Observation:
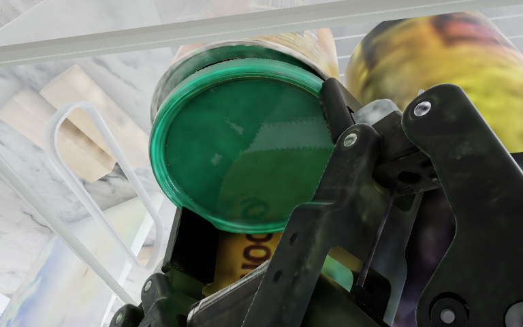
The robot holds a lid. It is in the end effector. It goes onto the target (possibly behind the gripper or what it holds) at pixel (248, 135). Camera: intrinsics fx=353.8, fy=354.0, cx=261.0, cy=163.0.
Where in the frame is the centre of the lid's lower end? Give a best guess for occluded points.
[254, 155]
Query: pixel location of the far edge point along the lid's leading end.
[243, 223]
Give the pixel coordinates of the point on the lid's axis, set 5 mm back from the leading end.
[254, 162]
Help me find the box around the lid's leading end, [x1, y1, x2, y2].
[152, 58, 356, 224]
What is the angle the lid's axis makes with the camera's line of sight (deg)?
37.0
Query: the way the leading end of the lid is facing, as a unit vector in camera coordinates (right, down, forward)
[-0.01, -0.62, 0.79]
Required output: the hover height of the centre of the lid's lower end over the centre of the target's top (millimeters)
7.3
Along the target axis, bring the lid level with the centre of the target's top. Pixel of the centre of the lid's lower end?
[255, 144]
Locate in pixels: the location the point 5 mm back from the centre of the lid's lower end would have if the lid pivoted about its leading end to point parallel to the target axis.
[253, 163]
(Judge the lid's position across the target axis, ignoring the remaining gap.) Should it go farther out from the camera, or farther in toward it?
Farther in toward the camera, 4.3 mm.
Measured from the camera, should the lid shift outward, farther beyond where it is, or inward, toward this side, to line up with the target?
Inward
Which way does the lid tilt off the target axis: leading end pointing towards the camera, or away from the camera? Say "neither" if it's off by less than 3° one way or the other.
Away
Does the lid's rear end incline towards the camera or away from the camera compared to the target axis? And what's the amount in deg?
6.9° towards
